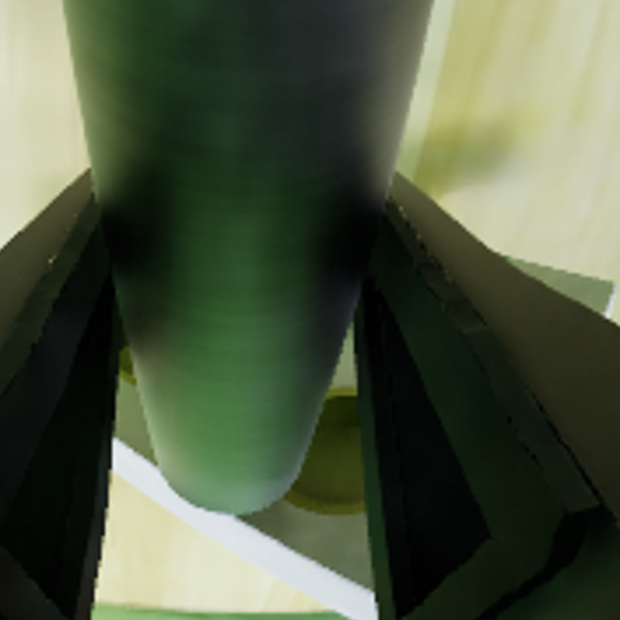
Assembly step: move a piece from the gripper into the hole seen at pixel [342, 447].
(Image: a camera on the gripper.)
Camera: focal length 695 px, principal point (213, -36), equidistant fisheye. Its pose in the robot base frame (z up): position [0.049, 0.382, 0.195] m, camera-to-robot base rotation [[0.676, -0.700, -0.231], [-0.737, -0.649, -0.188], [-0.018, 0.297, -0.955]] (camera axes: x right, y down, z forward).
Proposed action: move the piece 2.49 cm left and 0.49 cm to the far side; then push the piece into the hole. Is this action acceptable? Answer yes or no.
No. That move goes the wrong way. Tilt the piece's tail end 7° left and 15° to the far side, pivoting on its leading end. Shift the piece 2.49 cm right and 0.49 cm to the far side. Then slide it straight in.
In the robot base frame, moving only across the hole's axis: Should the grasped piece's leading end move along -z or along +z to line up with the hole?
-z
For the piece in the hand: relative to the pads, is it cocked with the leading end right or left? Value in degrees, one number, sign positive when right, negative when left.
0
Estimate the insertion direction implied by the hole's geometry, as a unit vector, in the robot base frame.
[-0.63, -0.78, 0.00]
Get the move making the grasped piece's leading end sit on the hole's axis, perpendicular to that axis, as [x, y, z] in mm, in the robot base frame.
[19.1, -15.5, -6.4]
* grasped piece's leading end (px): (229, 448)
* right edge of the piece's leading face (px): (303, 440)
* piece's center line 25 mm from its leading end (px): (231, 410)
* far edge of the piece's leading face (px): (225, 385)
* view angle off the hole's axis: 32°
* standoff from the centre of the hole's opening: 1.47 cm
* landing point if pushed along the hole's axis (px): (238, 479)
